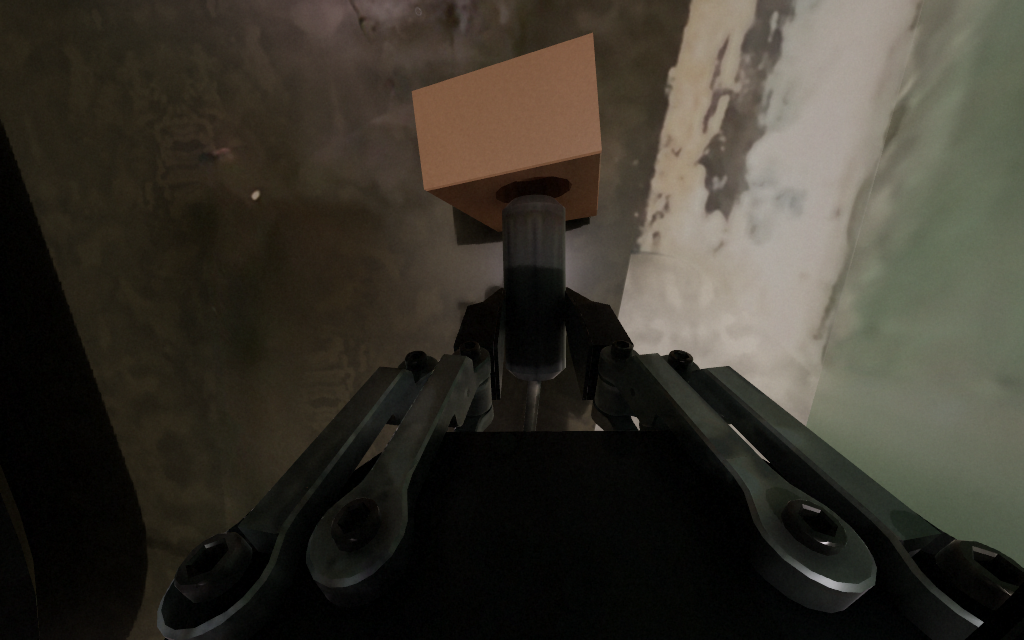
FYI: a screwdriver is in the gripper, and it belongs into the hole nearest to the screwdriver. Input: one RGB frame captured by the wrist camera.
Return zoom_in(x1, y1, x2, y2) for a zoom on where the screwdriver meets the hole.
zoom_in(350, 100, 710, 460)
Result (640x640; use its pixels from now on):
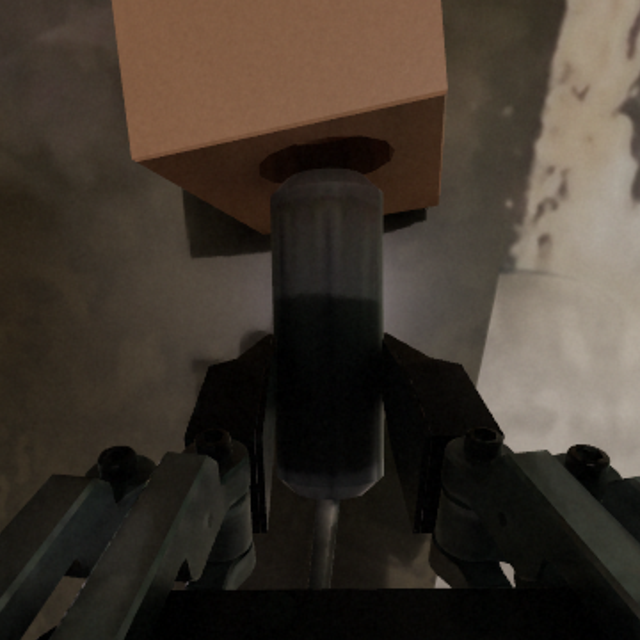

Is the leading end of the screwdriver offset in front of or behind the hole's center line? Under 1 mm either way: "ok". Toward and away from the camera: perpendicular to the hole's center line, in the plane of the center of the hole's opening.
behind

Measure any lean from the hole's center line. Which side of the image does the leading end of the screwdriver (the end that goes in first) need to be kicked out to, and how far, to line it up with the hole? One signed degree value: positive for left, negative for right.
5.9°

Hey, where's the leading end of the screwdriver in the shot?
(326, 179)

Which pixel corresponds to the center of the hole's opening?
(325, 163)

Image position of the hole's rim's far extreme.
(327, 183)

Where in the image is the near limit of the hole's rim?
(322, 137)

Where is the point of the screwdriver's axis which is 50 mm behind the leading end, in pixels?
(325, 384)

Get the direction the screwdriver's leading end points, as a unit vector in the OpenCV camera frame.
[0.00, -0.99, -0.11]

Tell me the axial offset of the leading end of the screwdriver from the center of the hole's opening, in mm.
2 mm

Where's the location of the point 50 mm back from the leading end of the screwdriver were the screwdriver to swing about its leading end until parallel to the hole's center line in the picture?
(346, 383)

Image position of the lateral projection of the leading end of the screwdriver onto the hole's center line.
(326, 173)

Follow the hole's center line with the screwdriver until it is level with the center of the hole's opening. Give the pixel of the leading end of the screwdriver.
(325, 170)
